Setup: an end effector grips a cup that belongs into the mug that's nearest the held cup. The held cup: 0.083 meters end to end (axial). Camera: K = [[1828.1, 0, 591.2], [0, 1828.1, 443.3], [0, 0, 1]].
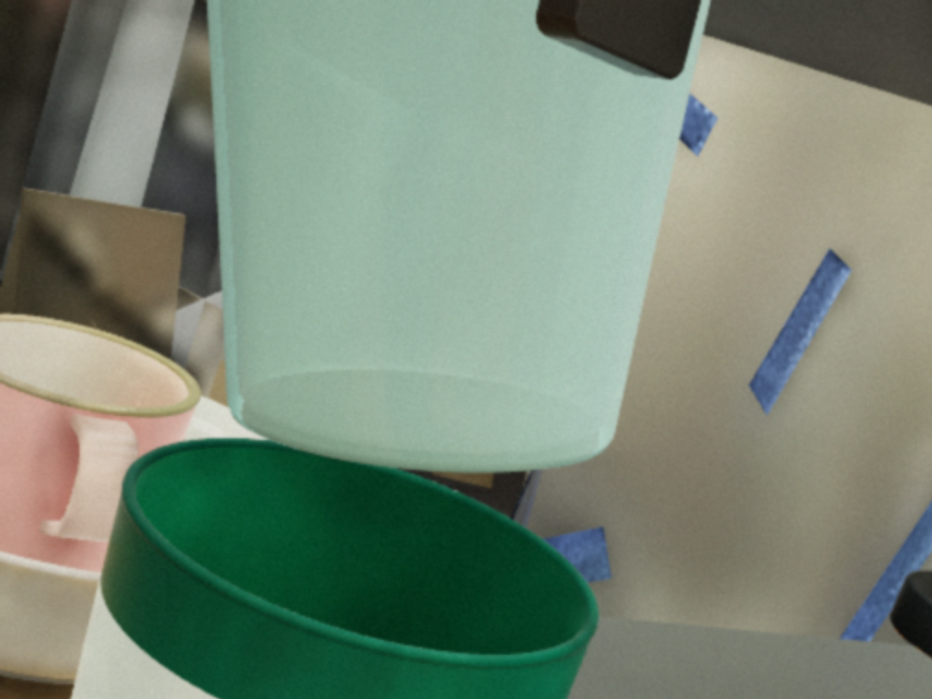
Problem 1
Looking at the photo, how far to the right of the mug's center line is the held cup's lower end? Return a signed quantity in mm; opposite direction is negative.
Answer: 3
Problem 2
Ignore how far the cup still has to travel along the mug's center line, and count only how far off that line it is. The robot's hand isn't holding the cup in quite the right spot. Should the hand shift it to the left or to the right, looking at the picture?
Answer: It should shift it to the left.
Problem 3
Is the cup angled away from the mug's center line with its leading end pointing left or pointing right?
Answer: Right
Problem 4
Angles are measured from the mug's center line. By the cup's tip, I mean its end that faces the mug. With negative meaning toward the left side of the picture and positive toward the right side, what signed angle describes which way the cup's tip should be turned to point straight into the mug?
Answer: -13.1°
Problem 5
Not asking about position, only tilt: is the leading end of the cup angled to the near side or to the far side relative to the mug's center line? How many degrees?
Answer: 2.9° to the near side
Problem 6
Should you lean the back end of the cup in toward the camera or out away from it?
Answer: toward
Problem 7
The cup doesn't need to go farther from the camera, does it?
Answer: No, it doesn't.
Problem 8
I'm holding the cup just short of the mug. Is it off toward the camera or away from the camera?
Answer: It's off away from the camera.
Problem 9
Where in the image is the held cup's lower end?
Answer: (422, 425)
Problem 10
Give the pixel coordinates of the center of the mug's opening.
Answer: (368, 538)
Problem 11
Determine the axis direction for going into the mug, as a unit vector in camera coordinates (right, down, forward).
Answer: [-0.32, 0.91, 0.27]
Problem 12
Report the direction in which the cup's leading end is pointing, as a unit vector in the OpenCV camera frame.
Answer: [-0.10, 0.97, 0.23]
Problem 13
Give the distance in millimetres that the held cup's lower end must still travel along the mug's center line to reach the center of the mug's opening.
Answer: 17 mm
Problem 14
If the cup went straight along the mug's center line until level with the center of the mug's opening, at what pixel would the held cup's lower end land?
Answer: (389, 527)
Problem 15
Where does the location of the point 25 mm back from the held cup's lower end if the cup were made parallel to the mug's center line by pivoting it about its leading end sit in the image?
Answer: (472, 273)
